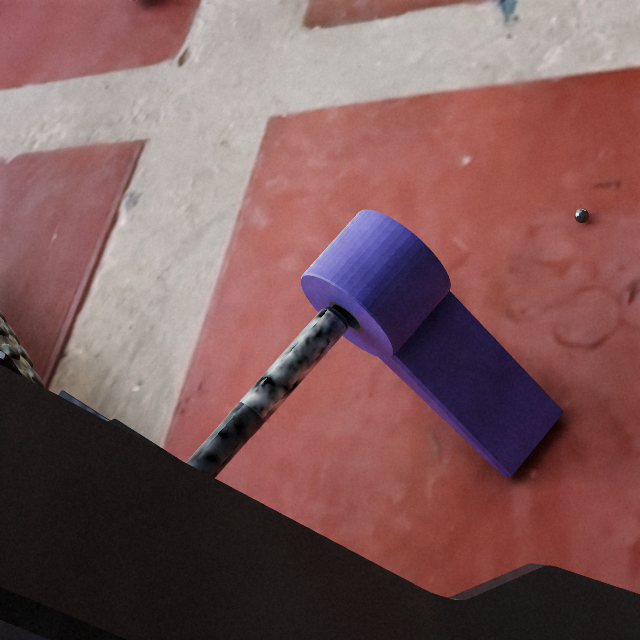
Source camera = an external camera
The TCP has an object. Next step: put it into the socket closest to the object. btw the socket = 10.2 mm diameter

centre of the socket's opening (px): [346, 317]
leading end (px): [337, 315]
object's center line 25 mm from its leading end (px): [280, 380]
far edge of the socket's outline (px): [342, 321]
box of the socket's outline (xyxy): [332, 304, 360, 329]
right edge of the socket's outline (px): [360, 329]
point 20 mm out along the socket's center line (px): [300, 368]
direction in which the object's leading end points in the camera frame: [0.64, -0.71, 0.29]
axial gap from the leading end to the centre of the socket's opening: 1.2 mm
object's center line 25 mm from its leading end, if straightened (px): [280, 380]
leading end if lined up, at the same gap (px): [343, 320]
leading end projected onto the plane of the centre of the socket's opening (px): [340, 312]
